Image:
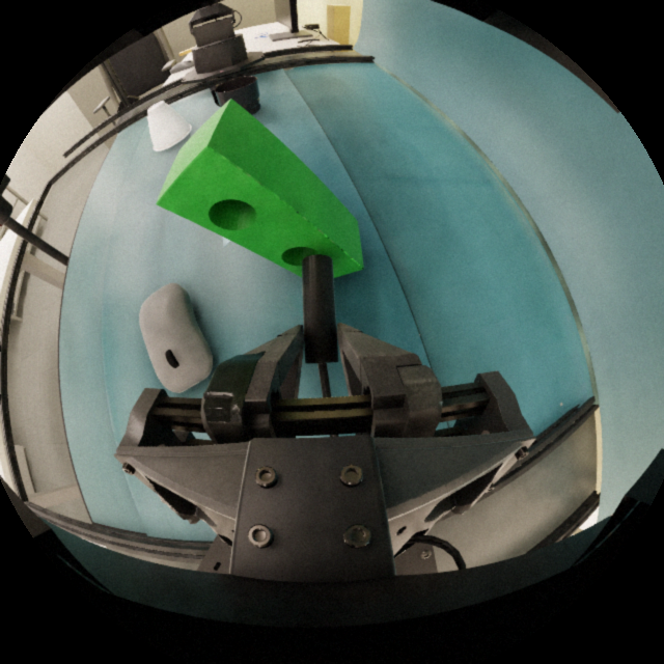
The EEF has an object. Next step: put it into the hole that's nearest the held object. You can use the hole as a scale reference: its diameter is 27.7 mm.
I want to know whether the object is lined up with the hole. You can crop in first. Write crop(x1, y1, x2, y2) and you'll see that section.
crop(220, 180, 400, 360)
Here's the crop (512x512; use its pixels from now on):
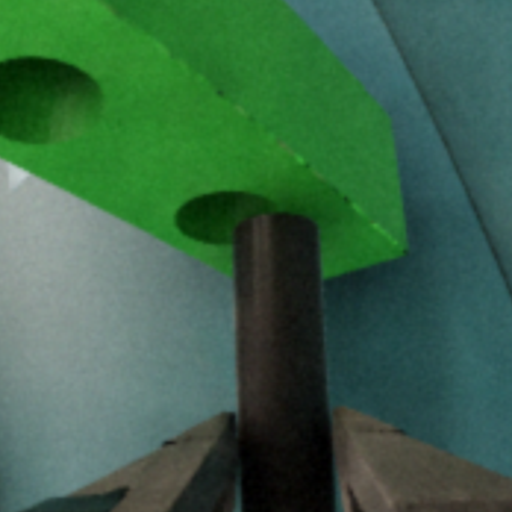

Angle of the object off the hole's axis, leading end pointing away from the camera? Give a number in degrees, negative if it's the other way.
-5

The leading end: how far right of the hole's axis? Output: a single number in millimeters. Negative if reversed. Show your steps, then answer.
Leading end at [275, 229], hole at [228, 219]
Gap along the axis ≈ 4.0 mm
Pushed straight in, it lands at [275, 216]
Its miss has a component of 46.3 px right
Scale that way ≈ 3.95 px/mm
Offset = 46.3 / 3.95 = 11.7 mm
So: +11.7

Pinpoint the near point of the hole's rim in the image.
[226, 190]

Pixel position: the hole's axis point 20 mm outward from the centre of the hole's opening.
[230, 290]

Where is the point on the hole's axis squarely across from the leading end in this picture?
[229, 233]
